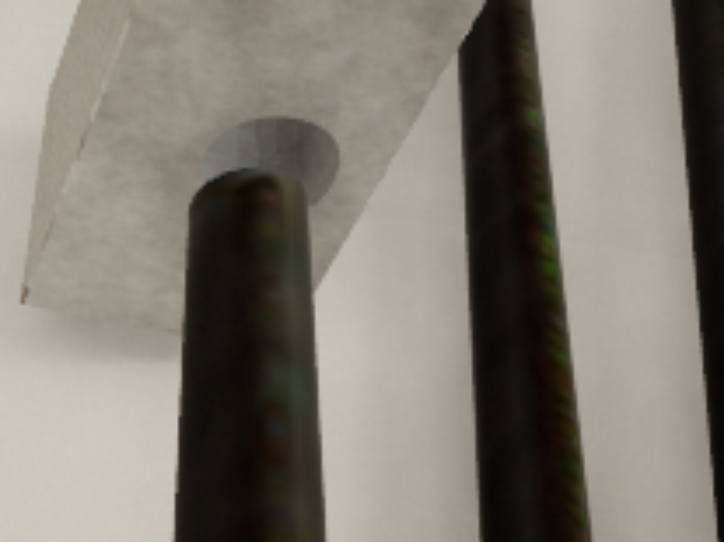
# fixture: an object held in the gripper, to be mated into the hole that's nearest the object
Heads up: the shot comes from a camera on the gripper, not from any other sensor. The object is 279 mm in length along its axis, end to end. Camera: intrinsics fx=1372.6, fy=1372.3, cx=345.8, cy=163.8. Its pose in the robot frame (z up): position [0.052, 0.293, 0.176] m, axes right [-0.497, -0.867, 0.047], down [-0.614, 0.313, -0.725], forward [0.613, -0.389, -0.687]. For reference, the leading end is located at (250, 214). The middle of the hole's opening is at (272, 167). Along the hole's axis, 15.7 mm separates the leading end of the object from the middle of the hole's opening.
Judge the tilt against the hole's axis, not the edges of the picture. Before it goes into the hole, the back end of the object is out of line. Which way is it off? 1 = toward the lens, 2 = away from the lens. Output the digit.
1
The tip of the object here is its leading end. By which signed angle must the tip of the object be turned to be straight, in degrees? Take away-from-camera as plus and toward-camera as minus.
-5°
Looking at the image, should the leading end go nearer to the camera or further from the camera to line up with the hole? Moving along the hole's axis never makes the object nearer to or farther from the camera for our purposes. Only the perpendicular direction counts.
further
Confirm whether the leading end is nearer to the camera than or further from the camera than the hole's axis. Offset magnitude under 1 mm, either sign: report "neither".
nearer
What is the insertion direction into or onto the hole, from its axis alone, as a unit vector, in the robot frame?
[0.90, -0.44, 0.00]
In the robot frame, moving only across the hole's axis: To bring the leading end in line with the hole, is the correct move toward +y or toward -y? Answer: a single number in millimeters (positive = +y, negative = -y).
-3.4
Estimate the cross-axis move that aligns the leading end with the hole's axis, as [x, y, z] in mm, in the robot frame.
[-1.7, -3.4, -5.5]
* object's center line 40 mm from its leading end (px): (251, 421)
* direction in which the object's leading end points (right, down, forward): [-0.06, -0.62, 0.78]
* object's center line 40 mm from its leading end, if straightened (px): (256, 439)
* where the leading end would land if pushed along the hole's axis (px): (248, 142)
